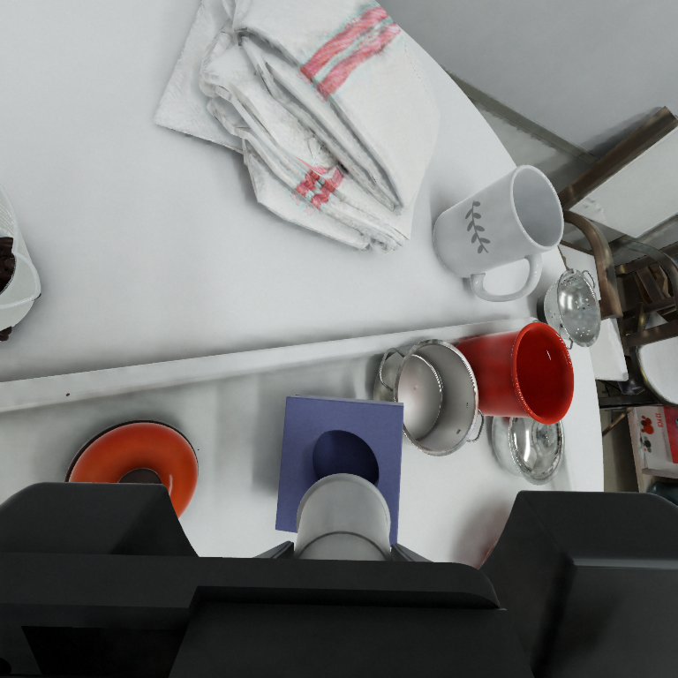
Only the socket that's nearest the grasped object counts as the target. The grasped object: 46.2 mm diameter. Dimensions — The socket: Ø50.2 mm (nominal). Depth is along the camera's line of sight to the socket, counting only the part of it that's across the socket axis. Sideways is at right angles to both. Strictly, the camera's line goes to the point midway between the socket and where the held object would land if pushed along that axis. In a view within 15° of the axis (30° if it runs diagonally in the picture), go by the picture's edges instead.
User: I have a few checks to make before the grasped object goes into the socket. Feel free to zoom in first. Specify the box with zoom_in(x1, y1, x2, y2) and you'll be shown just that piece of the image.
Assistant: zoom_in(180, 330, 440, 590)
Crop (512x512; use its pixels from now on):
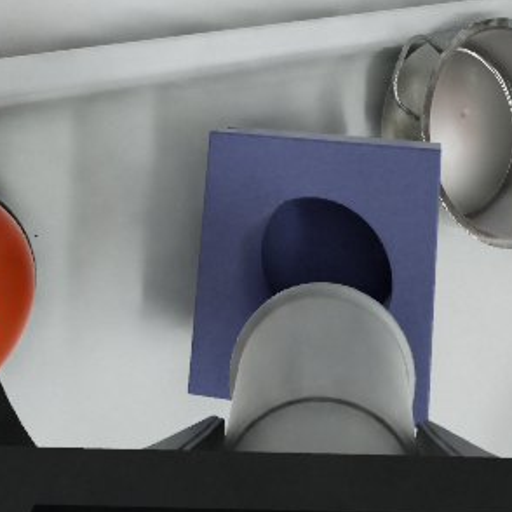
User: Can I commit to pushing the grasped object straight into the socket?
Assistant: Not yet. Swing the grasped object's back end 9.5 degrees left, pivoting on its leading end. Shift the grasped object 15.1 mm left and 7.1 mm toward the camera. Then push it straight in.
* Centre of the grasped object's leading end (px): (322, 374)
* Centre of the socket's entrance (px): (310, 280)
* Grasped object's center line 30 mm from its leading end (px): (320, 439)
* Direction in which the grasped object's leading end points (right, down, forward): [0.02, 0.05, 1.00]
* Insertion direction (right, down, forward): [0.17, 0.12, 0.98]
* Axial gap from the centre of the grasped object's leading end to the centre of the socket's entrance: 37.4 mm
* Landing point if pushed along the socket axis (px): (341, 328)
